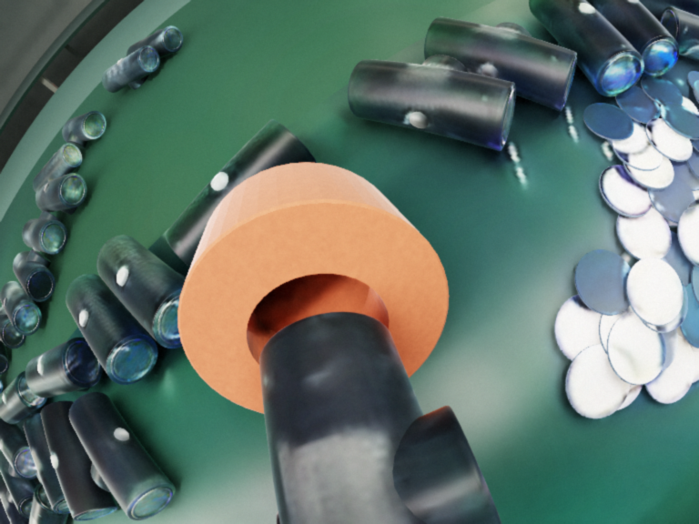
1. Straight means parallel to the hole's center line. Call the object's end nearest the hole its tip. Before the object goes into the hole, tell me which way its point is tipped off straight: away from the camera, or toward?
Toward

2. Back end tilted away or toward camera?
away

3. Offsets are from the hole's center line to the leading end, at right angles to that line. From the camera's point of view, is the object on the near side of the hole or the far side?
The far side.

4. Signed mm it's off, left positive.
-0.9 mm
